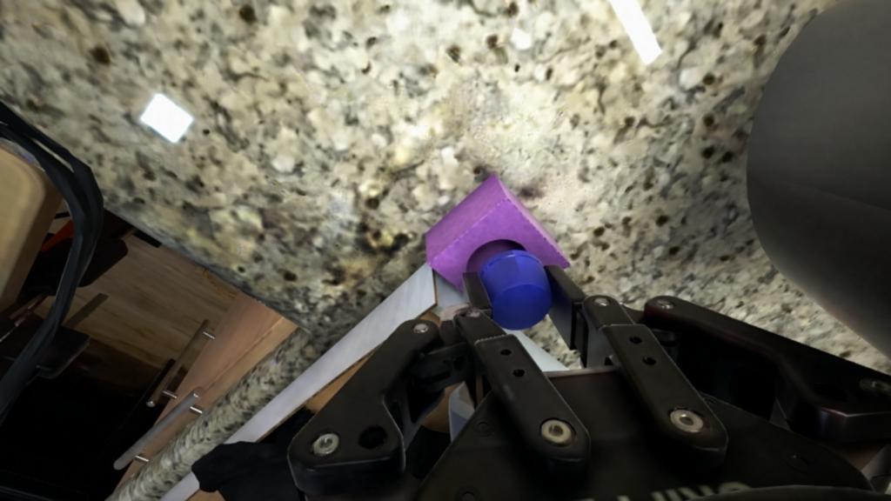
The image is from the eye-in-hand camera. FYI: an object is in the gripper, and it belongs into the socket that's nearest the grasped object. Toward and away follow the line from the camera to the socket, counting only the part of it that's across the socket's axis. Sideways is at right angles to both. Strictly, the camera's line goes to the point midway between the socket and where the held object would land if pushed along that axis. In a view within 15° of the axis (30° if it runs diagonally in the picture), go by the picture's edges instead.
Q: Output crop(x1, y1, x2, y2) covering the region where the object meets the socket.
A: crop(450, 190, 600, 340)
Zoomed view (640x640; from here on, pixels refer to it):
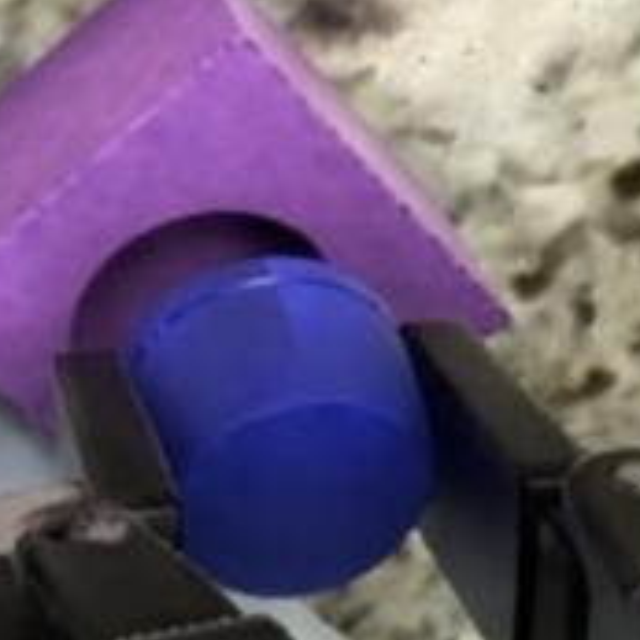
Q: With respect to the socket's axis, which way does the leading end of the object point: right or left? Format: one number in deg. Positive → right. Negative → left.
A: -0.1
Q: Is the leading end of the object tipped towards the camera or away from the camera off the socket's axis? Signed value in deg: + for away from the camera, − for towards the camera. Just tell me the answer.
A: -0.5
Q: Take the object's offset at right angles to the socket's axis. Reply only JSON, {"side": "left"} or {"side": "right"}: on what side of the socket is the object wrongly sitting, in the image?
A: {"side": "right"}
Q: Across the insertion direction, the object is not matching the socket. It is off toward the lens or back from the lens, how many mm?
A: Toward the lens, 3 mm.
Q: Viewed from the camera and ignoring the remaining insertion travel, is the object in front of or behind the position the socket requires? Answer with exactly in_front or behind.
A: in_front
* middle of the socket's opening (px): (206, 330)
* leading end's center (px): (253, 374)
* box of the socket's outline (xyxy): [70, 210, 342, 438]
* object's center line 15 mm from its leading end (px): (286, 462)
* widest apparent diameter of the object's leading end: 293 px
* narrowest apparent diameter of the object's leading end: 224 px
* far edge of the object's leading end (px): (289, 476)
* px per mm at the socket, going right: 8.5
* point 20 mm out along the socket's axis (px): (242, 434)
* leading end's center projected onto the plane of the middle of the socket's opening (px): (225, 300)
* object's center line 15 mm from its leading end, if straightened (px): (286, 461)
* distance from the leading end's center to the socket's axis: 5 mm
